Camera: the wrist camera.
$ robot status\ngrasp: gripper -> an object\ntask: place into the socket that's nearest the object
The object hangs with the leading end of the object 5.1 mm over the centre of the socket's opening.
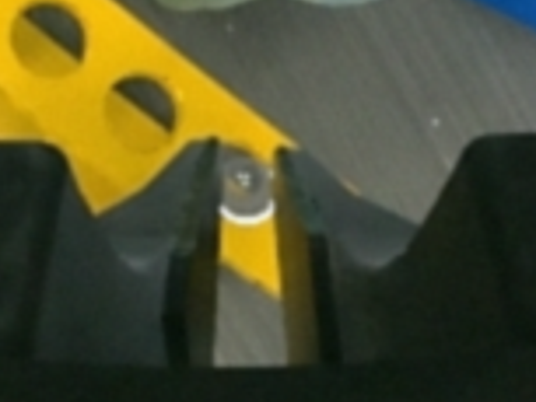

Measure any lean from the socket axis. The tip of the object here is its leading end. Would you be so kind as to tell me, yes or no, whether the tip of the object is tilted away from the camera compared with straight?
Yes
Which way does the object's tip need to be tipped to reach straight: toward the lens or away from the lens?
Toward the lens, by 21°.
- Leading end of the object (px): (243,178)
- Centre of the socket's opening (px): (236,180)
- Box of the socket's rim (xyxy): [198, 141, 272, 219]
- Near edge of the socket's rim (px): (198,183)
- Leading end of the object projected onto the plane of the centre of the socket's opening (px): (236,179)
